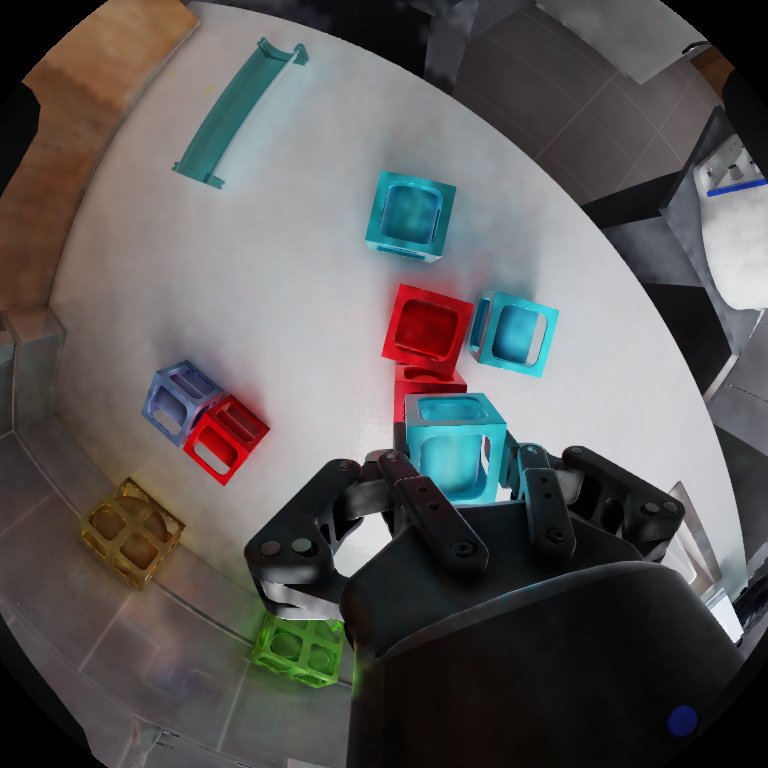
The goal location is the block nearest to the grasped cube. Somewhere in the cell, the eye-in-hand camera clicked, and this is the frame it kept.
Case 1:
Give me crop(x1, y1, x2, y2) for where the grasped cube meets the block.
crop(360, 320, 540, 500)
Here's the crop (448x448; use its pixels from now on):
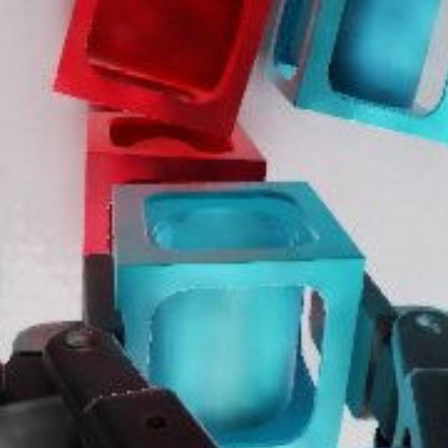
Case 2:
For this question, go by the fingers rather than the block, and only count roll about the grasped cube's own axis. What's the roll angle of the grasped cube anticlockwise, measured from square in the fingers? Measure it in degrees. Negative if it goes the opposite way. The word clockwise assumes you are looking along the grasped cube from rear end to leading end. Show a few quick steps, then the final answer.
Across its leading end, its midline runs from [111, 276] to [300, 270]
Square in the fingers, that would run from [111, 276] to [300, 270]
So it's rolled about 0°
So: 0
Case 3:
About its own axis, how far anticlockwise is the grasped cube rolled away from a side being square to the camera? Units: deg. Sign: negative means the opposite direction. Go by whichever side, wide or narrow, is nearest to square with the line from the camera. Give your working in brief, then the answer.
Across its leading end, its midline runs from [111, 276] to [300, 270]
Square to the camera, that would run from [118, 307] to [296, 238]
So it's rolled about 21° clockwise
So: -21
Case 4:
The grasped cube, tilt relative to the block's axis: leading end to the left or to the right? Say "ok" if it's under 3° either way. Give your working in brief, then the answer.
Leading end at [207, 273]
30 mm back along its center line: [230, 335]
If it were straight, that would be at [226, 335]
The difference has a component of 3.9 px to the right
At about 5.02 px/mm, that's 3.9 / 5.02 = 0.8 mm
Its rear end leans asin(0.8 / 30) = 2° that way, so its leading end points to the left
So: ok
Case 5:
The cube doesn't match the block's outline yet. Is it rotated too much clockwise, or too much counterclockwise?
It's rotated too much counterclockwise.
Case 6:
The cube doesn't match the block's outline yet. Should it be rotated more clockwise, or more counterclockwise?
It should be rotated more clockwise.
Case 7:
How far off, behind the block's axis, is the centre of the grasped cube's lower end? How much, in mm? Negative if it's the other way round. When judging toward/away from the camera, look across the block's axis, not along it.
+2.9
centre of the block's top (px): [172, 242]
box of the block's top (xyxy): [80, 152, 268, 323]
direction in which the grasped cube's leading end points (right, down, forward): [0.01, -0.28, 0.96]
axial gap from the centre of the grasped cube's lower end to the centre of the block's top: 16.9 mm
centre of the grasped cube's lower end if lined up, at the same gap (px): [179, 270]
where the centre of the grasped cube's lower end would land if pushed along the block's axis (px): [199, 245]
